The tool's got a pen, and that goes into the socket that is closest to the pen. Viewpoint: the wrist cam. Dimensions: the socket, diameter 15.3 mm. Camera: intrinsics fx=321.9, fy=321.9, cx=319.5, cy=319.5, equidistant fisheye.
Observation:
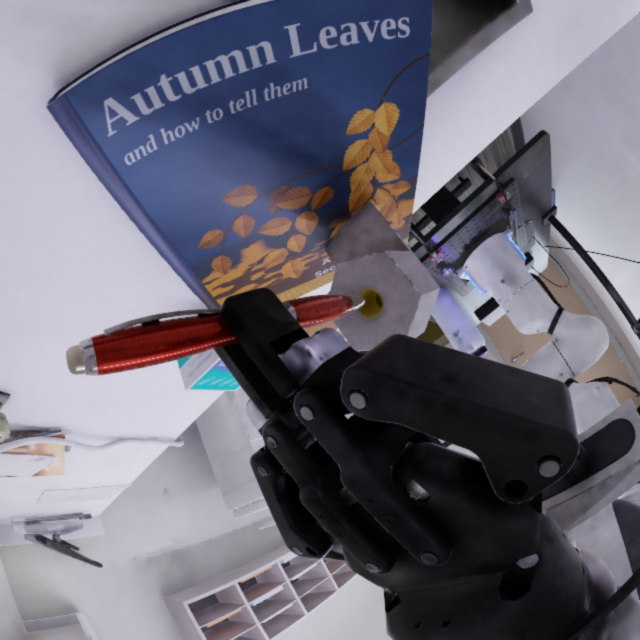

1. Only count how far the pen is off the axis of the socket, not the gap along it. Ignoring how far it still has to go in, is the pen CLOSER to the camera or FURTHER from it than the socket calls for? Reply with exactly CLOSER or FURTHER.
CLOSER
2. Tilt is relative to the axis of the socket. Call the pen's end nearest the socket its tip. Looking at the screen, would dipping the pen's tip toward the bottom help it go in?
No
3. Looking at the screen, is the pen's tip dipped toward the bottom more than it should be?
Yes
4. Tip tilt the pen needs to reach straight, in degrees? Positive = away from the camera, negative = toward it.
+7°
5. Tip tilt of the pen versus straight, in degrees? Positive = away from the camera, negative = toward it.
-7°
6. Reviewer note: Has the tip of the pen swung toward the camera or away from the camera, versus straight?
The tip has swung 7° toward the camera.
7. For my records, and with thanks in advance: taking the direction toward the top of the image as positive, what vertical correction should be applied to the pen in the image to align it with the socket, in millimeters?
-2.2 mm
